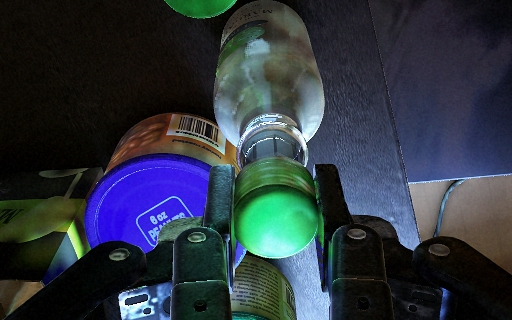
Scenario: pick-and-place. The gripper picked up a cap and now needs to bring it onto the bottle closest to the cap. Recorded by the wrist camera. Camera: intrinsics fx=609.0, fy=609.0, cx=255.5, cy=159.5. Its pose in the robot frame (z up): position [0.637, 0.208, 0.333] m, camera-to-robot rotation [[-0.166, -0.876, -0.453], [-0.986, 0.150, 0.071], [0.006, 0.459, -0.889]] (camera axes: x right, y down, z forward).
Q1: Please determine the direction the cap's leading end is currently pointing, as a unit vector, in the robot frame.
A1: [0.00, -0.01, -1.00]
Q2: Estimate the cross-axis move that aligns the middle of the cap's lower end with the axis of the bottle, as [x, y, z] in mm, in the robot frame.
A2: [-2.0, 0.0, 0.0]
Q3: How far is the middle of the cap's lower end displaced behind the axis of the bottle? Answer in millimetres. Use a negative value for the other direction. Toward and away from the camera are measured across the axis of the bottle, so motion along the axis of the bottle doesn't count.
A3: -2.0
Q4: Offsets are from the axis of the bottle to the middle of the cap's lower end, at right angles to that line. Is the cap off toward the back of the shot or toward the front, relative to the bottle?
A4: Toward the front
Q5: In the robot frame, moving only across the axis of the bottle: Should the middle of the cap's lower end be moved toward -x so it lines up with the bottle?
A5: Yes
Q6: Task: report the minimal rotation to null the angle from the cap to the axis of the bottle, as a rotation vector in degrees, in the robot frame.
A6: [1, 0, 0]
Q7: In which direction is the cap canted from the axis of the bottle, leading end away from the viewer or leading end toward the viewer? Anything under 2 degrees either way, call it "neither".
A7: neither
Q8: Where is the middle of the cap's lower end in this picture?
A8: [274, 191]
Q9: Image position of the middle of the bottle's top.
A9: [273, 180]
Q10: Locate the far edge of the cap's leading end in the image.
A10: [276, 226]
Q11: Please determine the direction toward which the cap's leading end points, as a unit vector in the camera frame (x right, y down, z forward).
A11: [0.00, -0.46, 0.89]
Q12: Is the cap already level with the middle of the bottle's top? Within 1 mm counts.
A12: No
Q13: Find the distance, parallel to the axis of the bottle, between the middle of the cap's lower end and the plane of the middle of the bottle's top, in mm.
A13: 11.1 mm
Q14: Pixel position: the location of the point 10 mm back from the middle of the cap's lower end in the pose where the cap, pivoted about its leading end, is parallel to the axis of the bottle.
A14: [275, 208]
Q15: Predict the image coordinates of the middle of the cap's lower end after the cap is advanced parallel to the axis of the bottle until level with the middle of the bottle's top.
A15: [273, 174]
